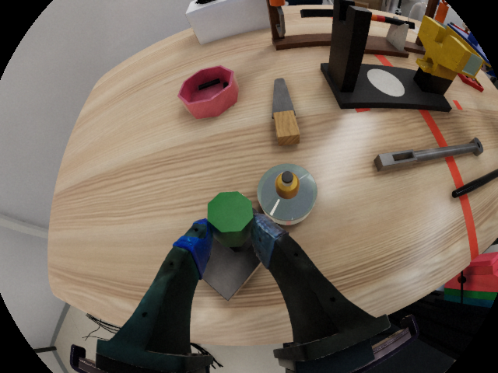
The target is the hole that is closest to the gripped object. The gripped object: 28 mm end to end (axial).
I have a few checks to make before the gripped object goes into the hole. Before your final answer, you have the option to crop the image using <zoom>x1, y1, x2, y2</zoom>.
<zoom>180, 190, 280, 290</zoom>
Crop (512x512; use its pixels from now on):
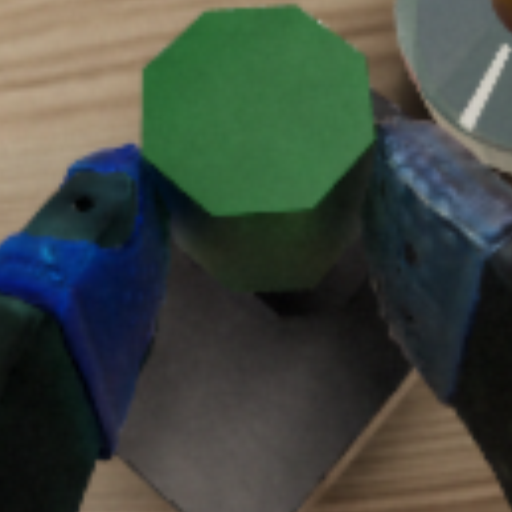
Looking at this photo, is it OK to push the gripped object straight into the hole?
No. Swing the gripped object's tail end 19 degrees down in the image and 7 degrees farther from the camera, pivoting on its leading end. Then guide it straight in.
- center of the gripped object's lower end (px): [266, 202]
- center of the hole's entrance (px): [285, 211]
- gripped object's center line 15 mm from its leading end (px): [261, 155]
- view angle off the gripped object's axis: 21 degrees
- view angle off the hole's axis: 16 degrees
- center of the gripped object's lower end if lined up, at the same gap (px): [267, 204]
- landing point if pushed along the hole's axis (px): [285, 210]
